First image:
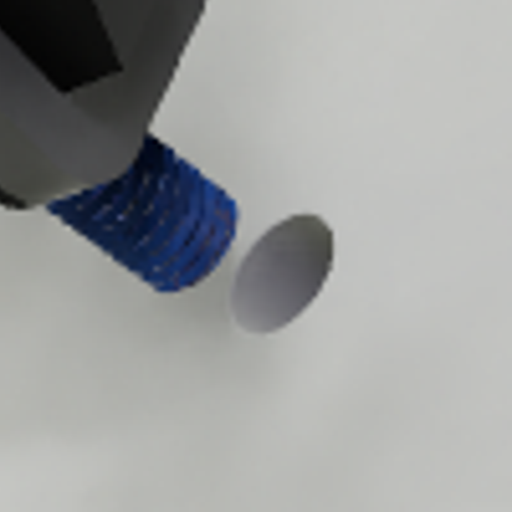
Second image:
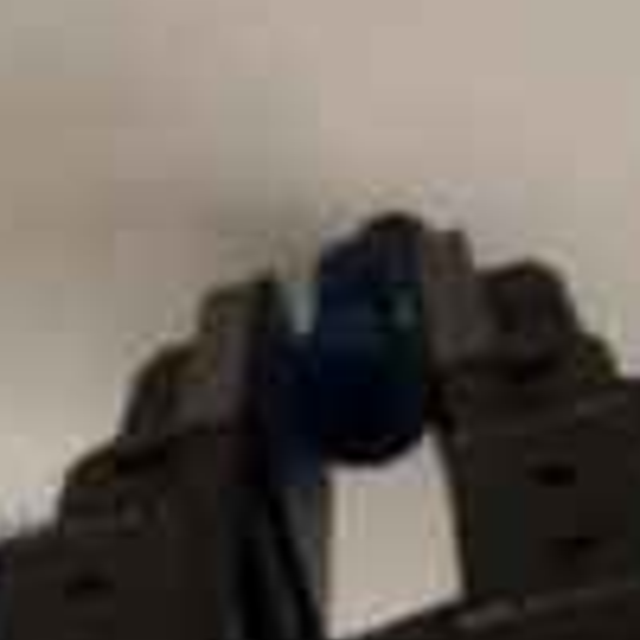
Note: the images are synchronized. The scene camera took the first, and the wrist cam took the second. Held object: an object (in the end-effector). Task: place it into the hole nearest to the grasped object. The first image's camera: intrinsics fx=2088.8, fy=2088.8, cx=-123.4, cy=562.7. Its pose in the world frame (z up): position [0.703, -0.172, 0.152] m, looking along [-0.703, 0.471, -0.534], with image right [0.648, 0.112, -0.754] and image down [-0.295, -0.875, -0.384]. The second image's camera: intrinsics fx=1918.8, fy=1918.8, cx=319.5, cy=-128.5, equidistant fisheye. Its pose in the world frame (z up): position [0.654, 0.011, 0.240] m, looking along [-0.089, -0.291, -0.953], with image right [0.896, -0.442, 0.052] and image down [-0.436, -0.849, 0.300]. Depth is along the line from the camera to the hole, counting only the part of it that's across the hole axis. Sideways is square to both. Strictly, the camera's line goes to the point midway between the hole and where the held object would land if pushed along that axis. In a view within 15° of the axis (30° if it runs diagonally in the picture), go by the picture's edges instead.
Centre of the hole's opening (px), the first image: (279, 273)
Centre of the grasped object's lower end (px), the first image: (195, 244)
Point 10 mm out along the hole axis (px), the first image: (180, 204)
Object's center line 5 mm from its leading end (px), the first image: (145, 208)
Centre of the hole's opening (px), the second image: (393, 252)
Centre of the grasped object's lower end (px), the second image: (355, 273)
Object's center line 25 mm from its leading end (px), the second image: (363, 397)
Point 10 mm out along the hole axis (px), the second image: (401, 299)
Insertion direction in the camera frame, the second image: [-0.05, -0.30, 0.95]
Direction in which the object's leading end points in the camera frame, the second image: [-0.01, -0.26, 0.96]
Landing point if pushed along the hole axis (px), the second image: (352, 253)
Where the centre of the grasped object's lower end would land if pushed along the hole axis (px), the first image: (236, 273)

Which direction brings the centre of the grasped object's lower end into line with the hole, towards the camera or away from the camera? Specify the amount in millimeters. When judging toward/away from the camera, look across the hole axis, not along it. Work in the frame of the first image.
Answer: Towards, 4.0 mm

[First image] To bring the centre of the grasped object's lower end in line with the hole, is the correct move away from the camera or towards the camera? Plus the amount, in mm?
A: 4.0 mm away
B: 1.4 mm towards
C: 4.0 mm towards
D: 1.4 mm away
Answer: C

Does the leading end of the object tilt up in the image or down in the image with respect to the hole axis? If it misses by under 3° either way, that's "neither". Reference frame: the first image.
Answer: neither
